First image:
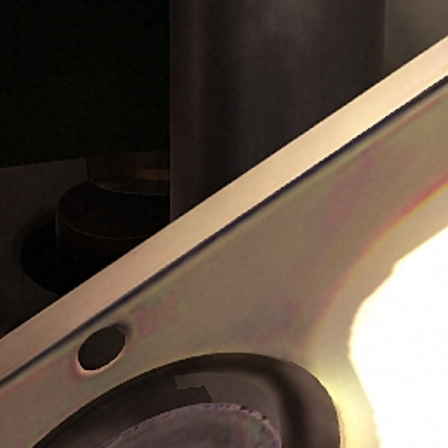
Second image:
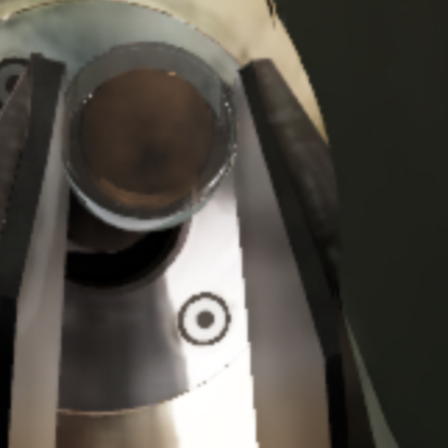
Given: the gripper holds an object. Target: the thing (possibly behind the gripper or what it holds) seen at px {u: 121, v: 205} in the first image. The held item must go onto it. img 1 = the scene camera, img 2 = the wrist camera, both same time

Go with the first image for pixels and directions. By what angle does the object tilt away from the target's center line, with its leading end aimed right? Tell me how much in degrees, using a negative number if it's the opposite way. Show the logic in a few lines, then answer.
Leading end at (175, 174)
10 mm back along its center line: (171, 104)
If it were straight, that would be at (175, 111)
The difference has a component of 3.6 px left
At about 7.25 px/mm, that's 3.6 / 7.25 = 0.5 mm
Its back end leans asin(0.5 / 10) = 3° that way, so its leading end points right
=> 3
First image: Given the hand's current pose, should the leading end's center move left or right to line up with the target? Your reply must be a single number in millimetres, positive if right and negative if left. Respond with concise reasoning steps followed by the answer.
Leading end at (175, 174), target at (121, 205)
Gap along the axis ≈ 5.4 mm
Pushed straight on, it lands at (175, 208)
Its miss has a component of 54.6 px right
Scale that way ≈ 7.18 px/mm
Offset = 54.6 / 7.18 = 7.6 mm
=> -7.6
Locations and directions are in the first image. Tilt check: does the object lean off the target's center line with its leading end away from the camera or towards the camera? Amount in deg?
towards, 16 degrees
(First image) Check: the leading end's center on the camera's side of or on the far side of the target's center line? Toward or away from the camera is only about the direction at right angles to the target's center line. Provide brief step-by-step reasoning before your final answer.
The first image: leading end at (175, 174), target at (121, 205)
The second image: leading end at (144, 150), target at (105, 193)
Let g be the gap along the axis, d the offset away from the first image's camera, and s the offset to the right in the first image
s ≈ 7.6 mm
In the first image it looks 4.2 mm out along the axis: 0.87 g + 0.49 d = 4.2
In the second image it looks 6.9 mm out along the axis: 0.25 g - 0.73 d + 0.63 s = 6.9
Solving: g = 5.4 mm, d = -1.0 mm
=> camera's side
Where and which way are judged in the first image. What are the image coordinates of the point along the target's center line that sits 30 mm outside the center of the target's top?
(119, 13)
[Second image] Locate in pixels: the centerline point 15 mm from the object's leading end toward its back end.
(147, 129)
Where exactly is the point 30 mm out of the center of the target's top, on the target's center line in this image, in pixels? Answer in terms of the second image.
(167, 180)
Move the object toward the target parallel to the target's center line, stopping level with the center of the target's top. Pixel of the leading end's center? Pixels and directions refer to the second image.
(134, 154)
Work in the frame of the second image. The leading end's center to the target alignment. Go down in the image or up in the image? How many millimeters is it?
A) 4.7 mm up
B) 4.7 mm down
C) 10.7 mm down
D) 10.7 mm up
B
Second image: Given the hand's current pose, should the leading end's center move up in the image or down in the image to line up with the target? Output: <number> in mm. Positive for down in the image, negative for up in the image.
4.7
